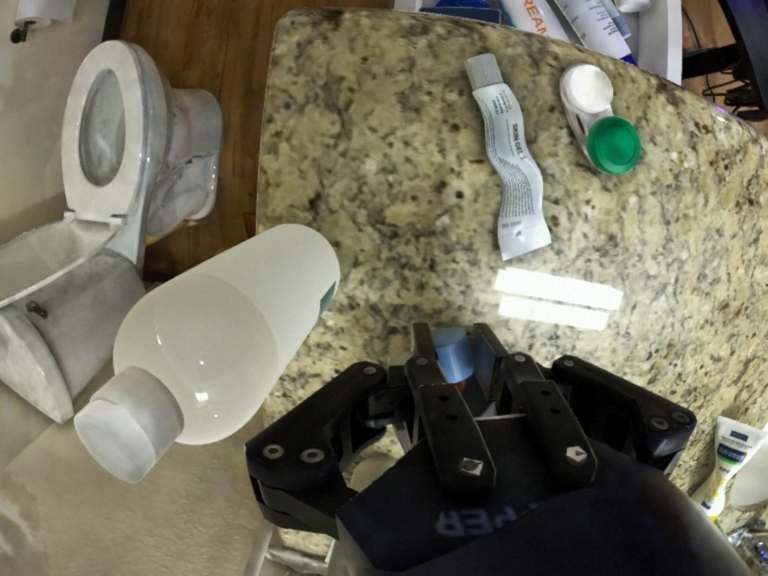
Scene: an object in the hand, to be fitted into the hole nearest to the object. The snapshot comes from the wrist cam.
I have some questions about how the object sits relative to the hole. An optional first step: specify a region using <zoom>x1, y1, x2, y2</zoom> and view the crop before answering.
<zoom>410, 310, 520, 420</zoom>
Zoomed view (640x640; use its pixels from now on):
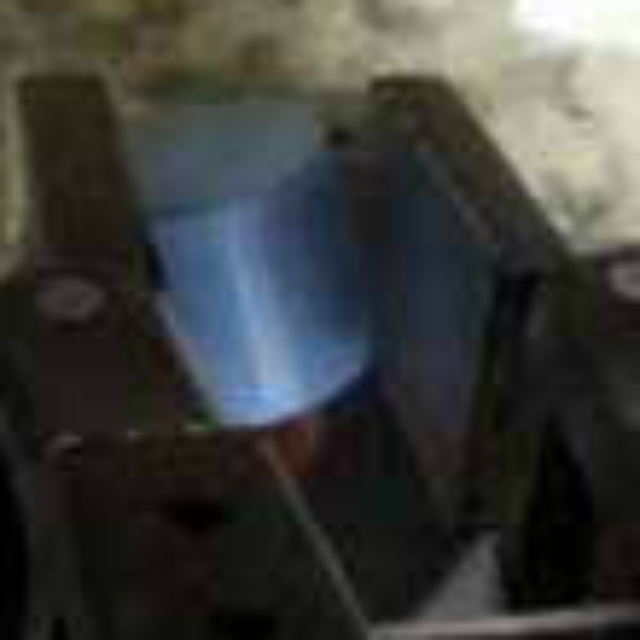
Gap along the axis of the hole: 9.0 mm
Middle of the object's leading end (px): [257, 359]
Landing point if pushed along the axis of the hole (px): [278, 443]
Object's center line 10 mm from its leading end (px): [231, 258]
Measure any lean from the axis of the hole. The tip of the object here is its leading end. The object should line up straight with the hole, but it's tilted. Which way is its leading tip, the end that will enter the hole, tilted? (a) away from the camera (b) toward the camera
b
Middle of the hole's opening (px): [195, 446]
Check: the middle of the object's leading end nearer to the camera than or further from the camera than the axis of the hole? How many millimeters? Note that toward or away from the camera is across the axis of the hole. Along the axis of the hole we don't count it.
2.9 mm nearer
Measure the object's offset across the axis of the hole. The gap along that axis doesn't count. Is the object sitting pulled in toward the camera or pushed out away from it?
Pulled in toward the camera, 2.9 mm.
